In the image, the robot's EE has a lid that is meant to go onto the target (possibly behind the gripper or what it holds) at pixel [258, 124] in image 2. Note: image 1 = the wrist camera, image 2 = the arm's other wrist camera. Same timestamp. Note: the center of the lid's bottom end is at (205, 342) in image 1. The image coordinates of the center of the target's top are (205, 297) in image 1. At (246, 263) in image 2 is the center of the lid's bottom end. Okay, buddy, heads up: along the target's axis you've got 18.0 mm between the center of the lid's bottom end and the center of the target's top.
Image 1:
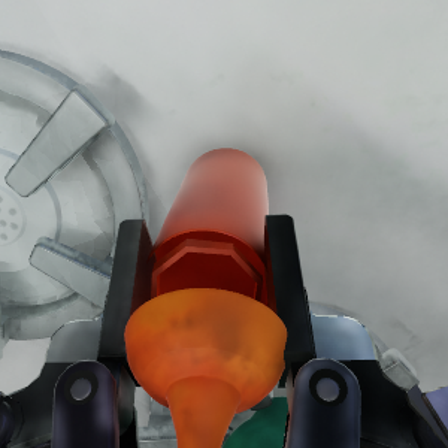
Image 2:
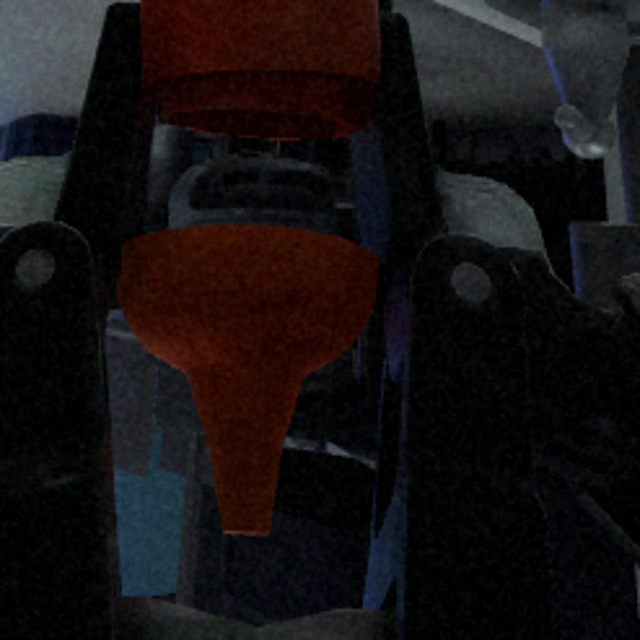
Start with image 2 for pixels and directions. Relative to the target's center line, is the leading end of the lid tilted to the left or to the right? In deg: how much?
1 deg left
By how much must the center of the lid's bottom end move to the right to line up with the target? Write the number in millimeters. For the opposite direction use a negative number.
0.6
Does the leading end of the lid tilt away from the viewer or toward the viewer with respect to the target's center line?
away
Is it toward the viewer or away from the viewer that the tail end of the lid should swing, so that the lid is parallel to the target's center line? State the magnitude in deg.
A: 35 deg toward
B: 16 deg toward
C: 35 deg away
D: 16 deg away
D
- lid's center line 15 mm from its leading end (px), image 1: (204, 406)
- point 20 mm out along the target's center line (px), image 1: (202, 347)
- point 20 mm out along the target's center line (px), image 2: (250, 280)
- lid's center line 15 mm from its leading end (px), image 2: (240, 391)
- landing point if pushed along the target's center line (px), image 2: (254, 124)
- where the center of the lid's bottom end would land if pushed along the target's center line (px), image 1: (207, 298)
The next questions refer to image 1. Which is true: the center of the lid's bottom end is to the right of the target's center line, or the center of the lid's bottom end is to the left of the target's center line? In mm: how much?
0.6 mm right
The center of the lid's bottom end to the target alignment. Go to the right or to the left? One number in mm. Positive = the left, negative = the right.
0.6
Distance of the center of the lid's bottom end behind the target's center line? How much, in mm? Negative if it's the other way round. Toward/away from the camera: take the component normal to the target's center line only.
0.2
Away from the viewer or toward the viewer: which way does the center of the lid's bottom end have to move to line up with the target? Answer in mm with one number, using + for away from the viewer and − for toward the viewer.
-0.2
